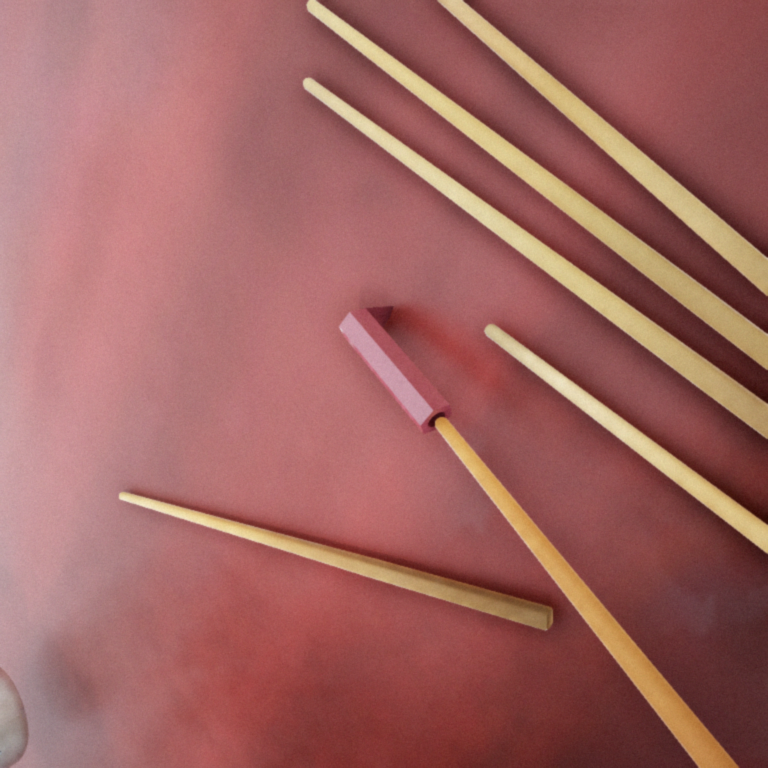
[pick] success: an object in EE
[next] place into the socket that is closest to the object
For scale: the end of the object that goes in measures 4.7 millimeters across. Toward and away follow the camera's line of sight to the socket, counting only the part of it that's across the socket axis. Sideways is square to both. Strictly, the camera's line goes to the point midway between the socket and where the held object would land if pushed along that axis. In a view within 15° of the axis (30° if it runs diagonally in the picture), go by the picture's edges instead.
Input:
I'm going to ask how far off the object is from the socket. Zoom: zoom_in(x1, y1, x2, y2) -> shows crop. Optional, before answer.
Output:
zoom_in(400, 380, 510, 490)
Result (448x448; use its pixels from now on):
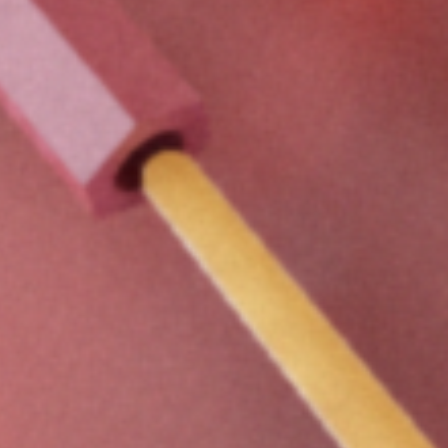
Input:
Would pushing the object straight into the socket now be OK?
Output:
No. Swing the object's tail end 11° farther from the camera, pivoting on its leading end. Then push it straight in.
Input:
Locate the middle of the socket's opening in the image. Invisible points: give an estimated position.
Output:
[149, 161]
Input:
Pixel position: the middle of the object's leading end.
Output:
[160, 166]
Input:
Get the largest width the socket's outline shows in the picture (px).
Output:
86 px
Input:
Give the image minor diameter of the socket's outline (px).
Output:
37 px
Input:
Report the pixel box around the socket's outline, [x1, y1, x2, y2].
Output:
[113, 130, 184, 191]
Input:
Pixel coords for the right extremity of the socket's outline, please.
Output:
[182, 133]
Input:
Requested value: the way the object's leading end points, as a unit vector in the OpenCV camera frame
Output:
[-0.45, -0.60, 0.66]
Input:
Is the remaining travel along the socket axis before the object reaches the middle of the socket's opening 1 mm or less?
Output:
Yes
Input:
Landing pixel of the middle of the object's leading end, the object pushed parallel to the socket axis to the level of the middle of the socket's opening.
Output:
[154, 159]
